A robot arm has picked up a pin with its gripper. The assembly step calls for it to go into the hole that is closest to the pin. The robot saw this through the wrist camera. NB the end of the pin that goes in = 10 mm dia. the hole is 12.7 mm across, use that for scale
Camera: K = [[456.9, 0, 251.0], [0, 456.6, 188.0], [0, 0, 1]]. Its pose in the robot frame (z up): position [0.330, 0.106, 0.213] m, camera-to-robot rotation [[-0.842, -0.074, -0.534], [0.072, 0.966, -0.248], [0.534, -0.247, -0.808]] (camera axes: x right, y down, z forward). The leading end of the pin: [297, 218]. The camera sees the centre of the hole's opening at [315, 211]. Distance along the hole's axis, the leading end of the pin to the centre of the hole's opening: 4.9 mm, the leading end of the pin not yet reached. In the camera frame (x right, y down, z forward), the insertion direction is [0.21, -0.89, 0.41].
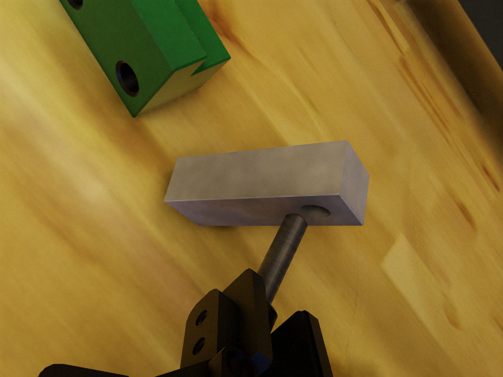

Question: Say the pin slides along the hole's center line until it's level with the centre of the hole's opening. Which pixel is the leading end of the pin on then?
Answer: [299, 207]
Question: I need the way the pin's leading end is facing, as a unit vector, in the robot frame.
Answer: [-0.58, -0.81, 0.00]
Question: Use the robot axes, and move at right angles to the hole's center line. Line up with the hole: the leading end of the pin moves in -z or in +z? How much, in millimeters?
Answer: +z, 3 mm
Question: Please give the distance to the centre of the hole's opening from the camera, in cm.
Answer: 19.1 cm
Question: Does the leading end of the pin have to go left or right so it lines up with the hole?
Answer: right
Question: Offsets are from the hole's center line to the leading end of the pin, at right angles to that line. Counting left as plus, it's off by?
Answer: 6 mm
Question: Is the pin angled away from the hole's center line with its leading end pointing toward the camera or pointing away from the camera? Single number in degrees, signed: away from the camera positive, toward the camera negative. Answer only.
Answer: 9
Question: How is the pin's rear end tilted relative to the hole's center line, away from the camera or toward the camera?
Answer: toward
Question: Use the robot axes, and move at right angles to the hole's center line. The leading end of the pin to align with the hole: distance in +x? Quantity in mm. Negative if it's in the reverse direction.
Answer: -5
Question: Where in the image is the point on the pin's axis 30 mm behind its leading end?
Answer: [267, 280]
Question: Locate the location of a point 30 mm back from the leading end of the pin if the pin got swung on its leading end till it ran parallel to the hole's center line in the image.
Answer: [284, 290]
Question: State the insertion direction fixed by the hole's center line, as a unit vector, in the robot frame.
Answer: [-0.33, -0.94, 0.00]
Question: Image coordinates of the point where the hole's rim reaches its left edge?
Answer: [299, 208]
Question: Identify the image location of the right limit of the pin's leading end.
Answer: [309, 223]
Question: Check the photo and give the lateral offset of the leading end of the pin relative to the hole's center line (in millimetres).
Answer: 7 mm
